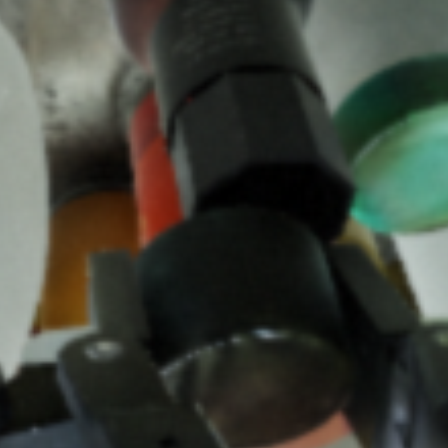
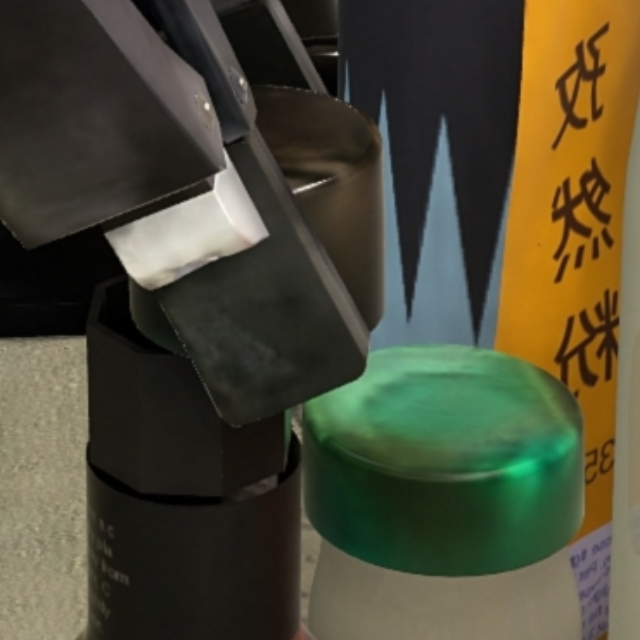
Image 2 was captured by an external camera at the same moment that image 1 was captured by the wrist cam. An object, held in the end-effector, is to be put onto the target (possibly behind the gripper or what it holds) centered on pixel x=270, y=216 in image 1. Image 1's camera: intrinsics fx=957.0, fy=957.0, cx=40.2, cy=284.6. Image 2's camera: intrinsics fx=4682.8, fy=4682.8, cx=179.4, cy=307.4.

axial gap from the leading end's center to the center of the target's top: 4.5 mm
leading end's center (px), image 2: (258, 306)
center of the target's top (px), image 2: (189, 307)

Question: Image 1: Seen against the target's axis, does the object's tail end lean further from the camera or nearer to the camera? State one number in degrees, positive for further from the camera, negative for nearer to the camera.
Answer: -1
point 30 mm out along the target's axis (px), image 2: (186, 109)
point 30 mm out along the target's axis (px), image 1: (309, 360)
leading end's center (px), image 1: (223, 277)

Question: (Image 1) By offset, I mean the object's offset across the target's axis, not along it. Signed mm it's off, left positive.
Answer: 10.0 mm

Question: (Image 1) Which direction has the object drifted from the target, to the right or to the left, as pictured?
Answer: It has drifted to the left.
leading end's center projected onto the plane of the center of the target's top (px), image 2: (258, 336)
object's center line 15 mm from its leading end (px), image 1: (238, 345)
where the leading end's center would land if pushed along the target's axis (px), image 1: (219, 258)

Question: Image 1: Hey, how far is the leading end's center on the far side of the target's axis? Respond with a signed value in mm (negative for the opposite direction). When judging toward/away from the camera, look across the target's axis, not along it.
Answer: 7.4

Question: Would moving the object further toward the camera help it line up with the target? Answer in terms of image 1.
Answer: Yes
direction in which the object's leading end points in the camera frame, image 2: [0.03, 0.88, 0.47]
